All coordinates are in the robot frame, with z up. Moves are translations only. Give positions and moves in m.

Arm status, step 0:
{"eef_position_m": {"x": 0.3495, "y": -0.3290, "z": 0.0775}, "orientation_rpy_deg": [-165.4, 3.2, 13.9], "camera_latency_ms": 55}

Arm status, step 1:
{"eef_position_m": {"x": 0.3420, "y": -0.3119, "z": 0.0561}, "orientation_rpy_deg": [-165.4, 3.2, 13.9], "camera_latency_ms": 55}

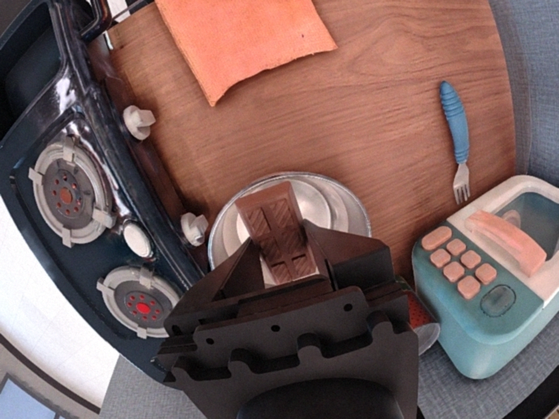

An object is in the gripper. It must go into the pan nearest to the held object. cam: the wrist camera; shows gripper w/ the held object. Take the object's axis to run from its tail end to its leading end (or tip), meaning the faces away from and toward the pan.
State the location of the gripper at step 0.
{"x": 0.3495, "y": -0.3290, "z": 0.0775}

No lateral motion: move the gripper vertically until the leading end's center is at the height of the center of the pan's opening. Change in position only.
{"x": 0.0000, "y": 0.0000, "z": -0.0056}

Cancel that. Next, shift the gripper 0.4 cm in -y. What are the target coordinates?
{"x": 0.3420, "y": -0.3159, "z": 0.0561}
